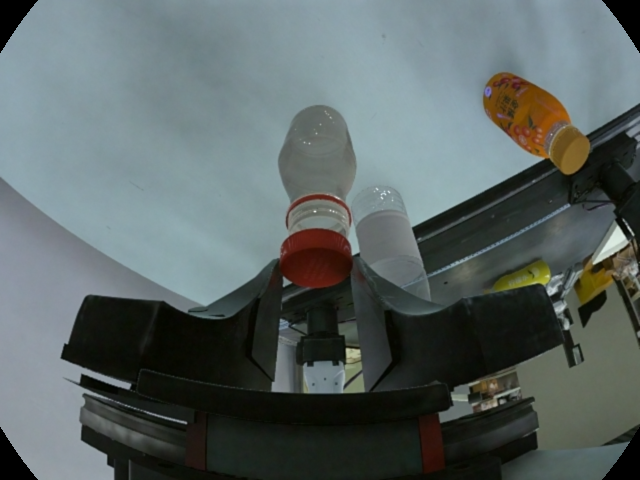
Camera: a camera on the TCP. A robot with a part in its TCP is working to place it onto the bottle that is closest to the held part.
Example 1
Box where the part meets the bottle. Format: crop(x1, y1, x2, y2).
crop(250, 180, 370, 300)
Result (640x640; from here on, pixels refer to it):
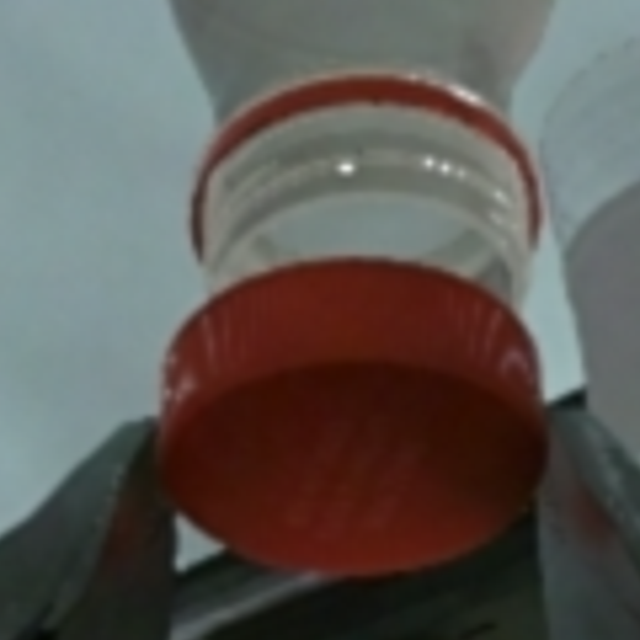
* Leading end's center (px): (351, 387)
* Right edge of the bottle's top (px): (527, 299)
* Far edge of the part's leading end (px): (355, 492)
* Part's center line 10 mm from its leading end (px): (354, 465)
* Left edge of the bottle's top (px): (209, 308)
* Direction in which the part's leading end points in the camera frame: [-0.03, -0.76, 0.65]

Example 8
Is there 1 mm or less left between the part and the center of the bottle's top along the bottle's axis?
No
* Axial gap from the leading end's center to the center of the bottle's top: 10 mm
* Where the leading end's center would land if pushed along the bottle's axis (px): (349, 317)
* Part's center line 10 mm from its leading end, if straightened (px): (353, 466)

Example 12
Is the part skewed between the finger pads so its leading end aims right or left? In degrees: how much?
0°

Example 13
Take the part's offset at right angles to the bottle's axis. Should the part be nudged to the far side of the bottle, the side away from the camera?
No
